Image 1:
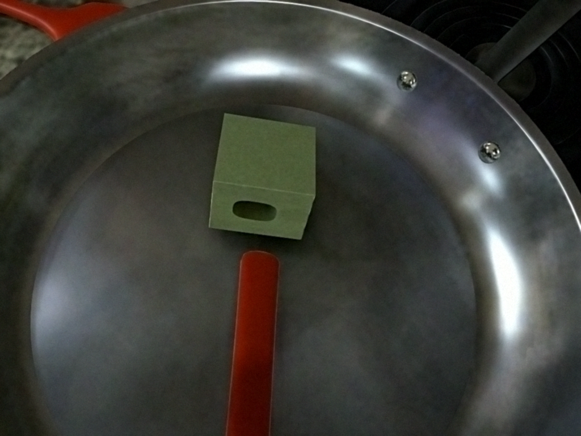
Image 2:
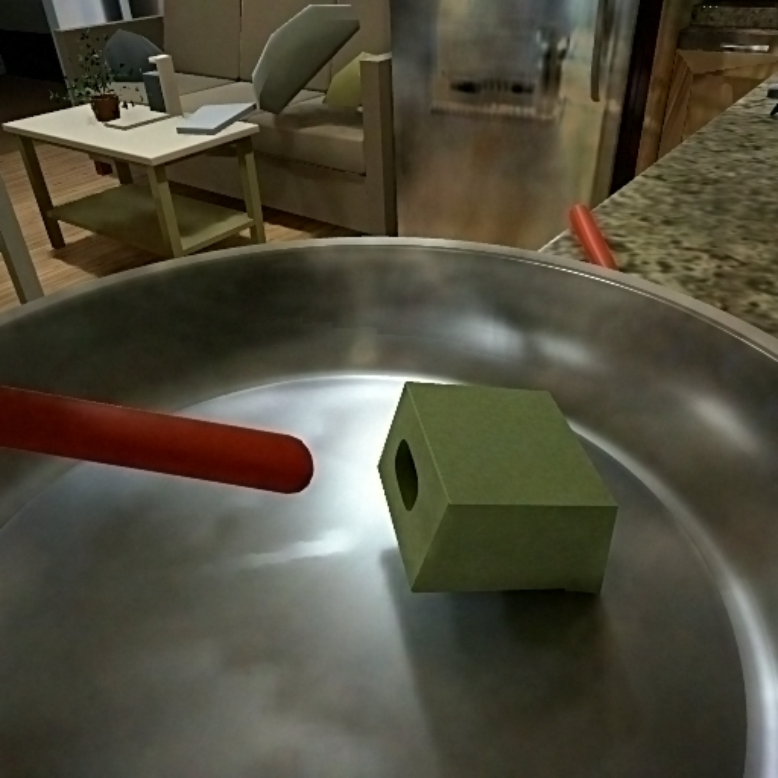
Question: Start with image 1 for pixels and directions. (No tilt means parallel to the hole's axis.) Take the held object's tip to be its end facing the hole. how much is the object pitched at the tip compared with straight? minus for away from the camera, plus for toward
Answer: -9.8°
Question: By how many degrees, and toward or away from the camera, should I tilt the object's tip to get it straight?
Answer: 9.8 degrees, toward the camera.
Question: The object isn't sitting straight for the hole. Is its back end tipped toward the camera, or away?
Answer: Toward
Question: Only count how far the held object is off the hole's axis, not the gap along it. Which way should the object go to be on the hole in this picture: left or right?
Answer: left
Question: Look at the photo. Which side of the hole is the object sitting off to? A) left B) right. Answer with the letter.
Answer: B
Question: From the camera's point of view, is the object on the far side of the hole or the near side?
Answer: The near side
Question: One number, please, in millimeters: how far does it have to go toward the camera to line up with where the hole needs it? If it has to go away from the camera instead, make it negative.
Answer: -5.3 mm
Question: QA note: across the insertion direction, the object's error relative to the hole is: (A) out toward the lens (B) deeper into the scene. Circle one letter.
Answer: A
